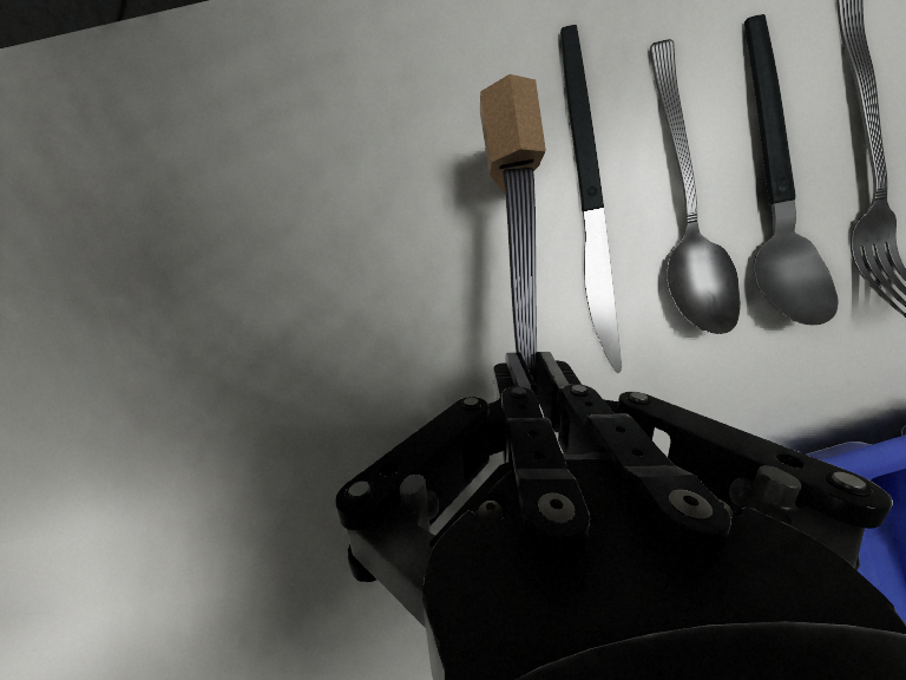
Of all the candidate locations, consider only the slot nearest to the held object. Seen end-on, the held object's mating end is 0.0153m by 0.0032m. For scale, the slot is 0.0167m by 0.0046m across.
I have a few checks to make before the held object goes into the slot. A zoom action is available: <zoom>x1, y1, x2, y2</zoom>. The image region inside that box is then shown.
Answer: <zoom>450, 110, 610, 270</zoom>
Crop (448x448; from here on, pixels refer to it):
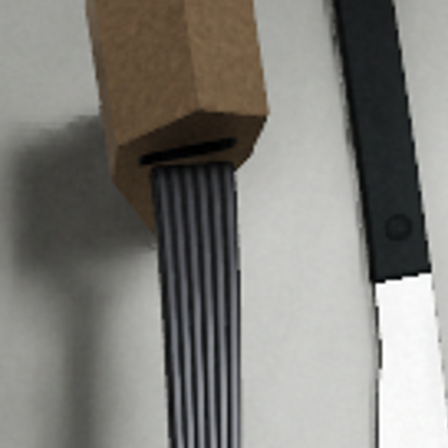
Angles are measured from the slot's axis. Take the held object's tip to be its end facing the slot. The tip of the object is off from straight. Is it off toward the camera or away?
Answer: away
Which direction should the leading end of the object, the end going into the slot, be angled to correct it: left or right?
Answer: left
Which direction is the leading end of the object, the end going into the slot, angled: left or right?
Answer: right
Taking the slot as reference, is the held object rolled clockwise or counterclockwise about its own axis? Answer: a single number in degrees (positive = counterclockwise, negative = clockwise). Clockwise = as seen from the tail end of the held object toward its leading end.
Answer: -1
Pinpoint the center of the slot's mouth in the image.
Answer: (187, 151)
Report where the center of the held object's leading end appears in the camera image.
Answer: (191, 163)
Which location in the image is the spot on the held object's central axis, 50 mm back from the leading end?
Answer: (203, 432)
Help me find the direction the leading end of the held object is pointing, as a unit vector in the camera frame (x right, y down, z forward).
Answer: [-0.03, -1.00, 0.06]
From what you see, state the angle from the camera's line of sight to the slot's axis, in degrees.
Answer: 68°
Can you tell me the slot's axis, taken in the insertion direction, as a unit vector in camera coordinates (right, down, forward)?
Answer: [-0.16, -0.99, -0.05]
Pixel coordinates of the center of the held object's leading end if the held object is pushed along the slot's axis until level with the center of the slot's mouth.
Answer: (189, 150)
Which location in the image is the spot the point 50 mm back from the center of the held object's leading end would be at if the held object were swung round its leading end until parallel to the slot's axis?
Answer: (232, 435)
